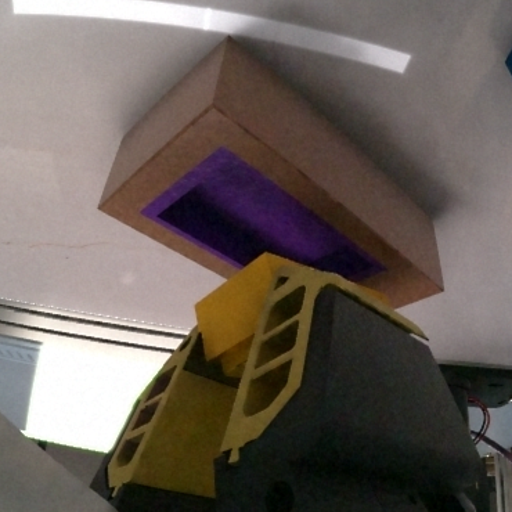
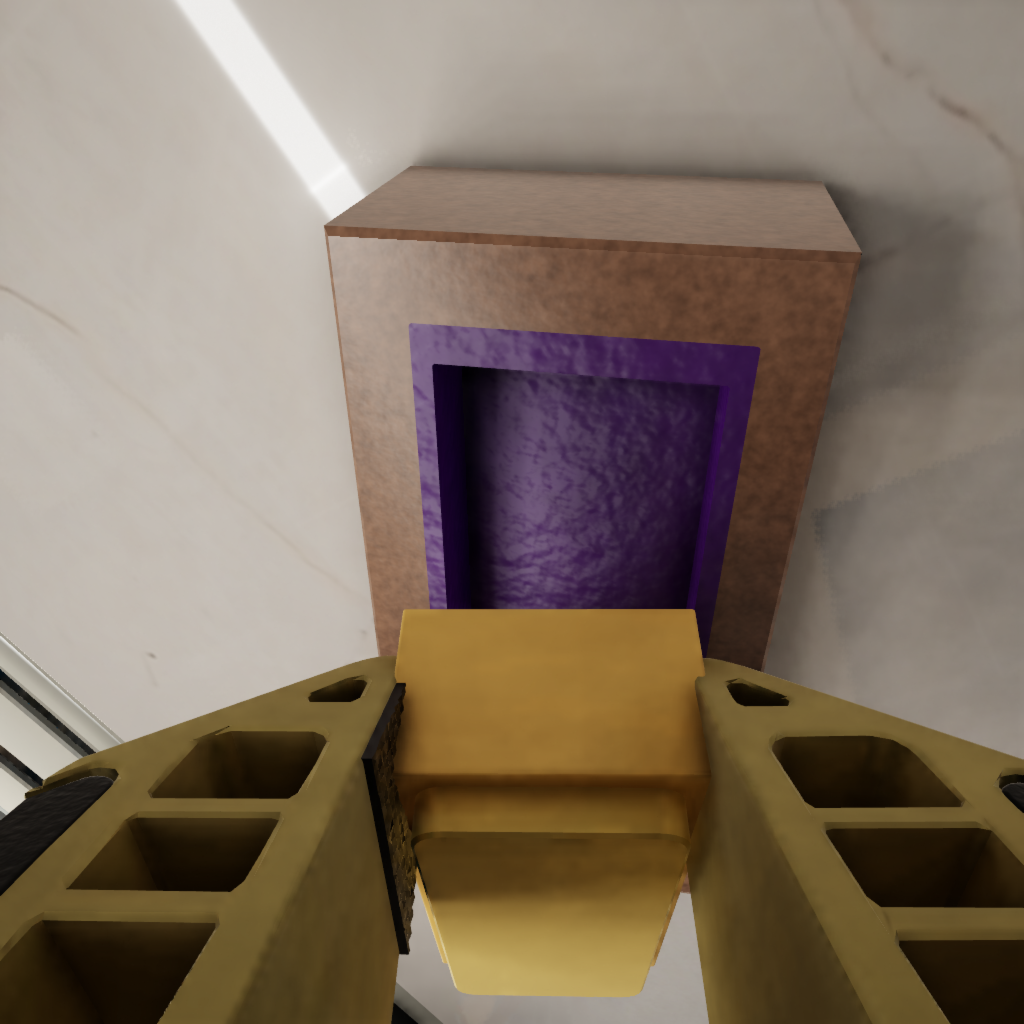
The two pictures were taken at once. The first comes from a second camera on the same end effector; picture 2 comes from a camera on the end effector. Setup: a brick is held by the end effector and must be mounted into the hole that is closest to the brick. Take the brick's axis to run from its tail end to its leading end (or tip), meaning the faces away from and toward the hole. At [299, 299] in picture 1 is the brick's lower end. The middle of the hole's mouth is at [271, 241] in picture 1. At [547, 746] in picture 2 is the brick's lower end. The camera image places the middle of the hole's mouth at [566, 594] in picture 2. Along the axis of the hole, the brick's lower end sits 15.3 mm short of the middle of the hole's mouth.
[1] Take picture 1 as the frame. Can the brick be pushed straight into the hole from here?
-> Not yet. Swing the brick's tail end 16 degrees left and 3 degrees toward the camera, pivoting on its leading end. Shift the brick 10.1 mm left and 10.5 mm toward the camera. Then slide it straight in.
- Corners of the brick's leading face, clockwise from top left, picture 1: [193, 304], [265, 251], [386, 294], [321, 331]
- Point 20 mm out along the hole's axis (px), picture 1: [267, 294]
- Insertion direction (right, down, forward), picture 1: [0.05, -0.85, 0.53]
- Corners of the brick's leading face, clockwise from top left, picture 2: [402, 607], [695, 607], [643, 838], [451, 836]
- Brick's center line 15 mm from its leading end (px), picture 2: [548, 858]
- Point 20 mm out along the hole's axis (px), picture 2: [545, 696]
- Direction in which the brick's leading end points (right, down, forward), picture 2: [0.02, -0.73, 0.68]
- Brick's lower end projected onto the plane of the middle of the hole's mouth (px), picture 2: [562, 668]
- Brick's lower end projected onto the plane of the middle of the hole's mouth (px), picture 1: [300, 260]
